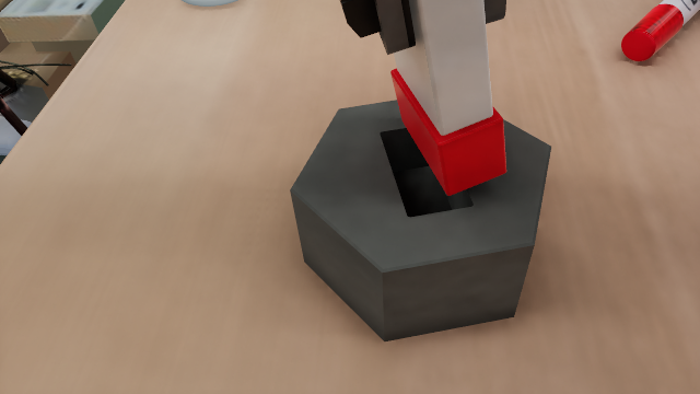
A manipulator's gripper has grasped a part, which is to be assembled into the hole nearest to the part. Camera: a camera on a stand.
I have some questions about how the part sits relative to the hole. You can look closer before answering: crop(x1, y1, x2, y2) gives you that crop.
crop(300, 0, 620, 320)
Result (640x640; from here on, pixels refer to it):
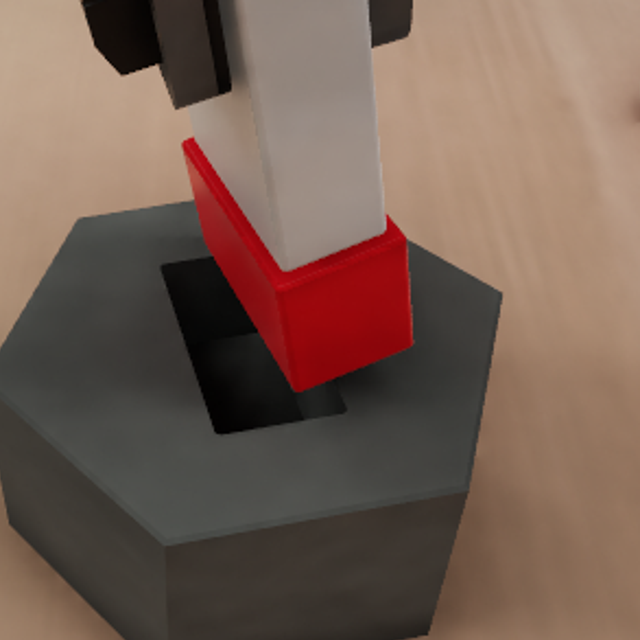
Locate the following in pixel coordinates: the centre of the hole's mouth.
(246, 333)
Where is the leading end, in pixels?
(301, 291)
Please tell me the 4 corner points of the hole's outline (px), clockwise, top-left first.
(158, 264), (272, 246), (348, 412), (216, 435)
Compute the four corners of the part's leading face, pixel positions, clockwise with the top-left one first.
(204, 243), (306, 202), (415, 348), (296, 396)
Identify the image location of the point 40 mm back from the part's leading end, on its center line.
(264, 66)
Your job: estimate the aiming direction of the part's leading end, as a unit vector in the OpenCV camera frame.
[0.25, 0.65, 0.72]
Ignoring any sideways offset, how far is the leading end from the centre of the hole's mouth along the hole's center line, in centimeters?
0.6 cm
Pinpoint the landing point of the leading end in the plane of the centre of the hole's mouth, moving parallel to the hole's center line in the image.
(299, 319)
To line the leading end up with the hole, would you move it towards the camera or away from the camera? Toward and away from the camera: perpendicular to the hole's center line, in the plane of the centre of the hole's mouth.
towards
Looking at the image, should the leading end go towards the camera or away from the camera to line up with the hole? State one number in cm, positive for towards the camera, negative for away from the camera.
0.4
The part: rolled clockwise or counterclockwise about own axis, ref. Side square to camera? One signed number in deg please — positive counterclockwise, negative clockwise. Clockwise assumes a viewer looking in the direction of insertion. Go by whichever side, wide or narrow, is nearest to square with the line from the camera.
17.3
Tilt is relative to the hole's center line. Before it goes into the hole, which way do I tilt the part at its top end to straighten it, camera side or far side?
Far side
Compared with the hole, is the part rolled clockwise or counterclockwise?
counterclockwise
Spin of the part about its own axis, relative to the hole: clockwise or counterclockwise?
counterclockwise
